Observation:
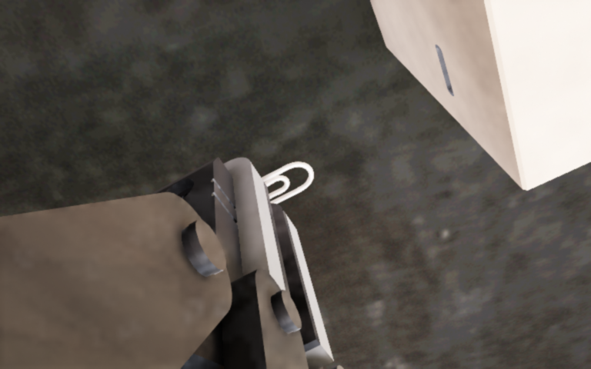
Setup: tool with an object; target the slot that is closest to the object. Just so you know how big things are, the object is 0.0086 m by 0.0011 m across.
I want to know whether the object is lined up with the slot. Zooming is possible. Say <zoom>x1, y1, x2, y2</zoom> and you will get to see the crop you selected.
<zoom>240, 0, 550, 310</zoom>
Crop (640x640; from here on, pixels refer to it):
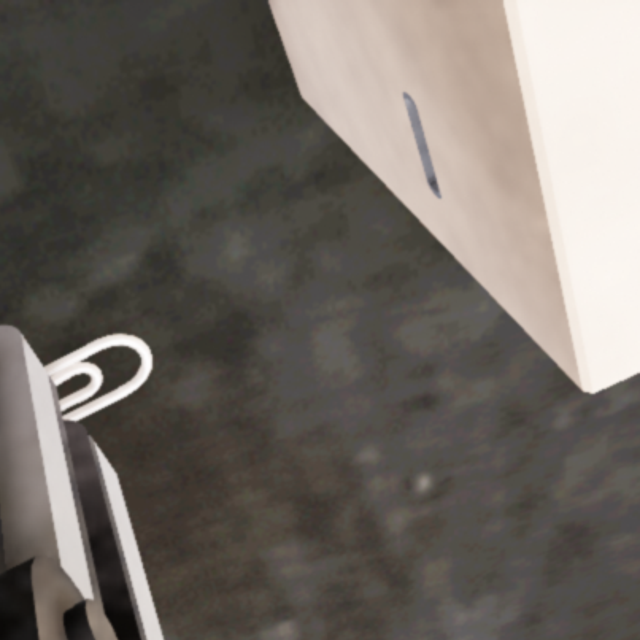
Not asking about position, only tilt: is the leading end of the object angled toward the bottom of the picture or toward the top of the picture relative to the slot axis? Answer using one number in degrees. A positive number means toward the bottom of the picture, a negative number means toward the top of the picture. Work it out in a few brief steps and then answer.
Leading end at (149, 349)
10 mm back along its center line: (60, 395)
If it were straight, that would be at (60, 392)
The difference has a component of 2.6 px toward the bottom of the picture
At about 9.96 px/mm, that's 2.6 / 9.96 = 0.3 mm
Its rear end leans asin(0.3 / 10) = 2° that way, so its leading end points toward the top of the picture
Final answer: -2
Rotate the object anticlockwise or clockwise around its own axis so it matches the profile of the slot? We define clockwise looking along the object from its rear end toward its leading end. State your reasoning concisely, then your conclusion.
Across its leading end, its midline runs from (137, 328) to (160, 368)
Matched to the slot, that would run from (136, 325) to (161, 371)
So it's rolled about 9° clockwise
Final answer: Anticlockwise
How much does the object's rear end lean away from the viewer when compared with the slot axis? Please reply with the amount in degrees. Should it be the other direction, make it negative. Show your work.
If it were straight, the object would be seen about 94° from end-on
It's seen about 92° from end-on
Its rear end leans 94 - 92 = 2° toward the viewer, so its leading end points away from the viewer
Final answer: -2
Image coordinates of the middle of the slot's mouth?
(422, 146)
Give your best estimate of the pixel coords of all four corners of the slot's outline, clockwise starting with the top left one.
(403, 95), (415, 105), (440, 195), (428, 184)
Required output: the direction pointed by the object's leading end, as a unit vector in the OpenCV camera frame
[0.89, -0.46, -0.07]
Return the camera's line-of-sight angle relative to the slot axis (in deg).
76 degrees
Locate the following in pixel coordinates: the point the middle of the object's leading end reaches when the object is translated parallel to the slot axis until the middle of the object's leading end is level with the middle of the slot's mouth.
(449, 203)
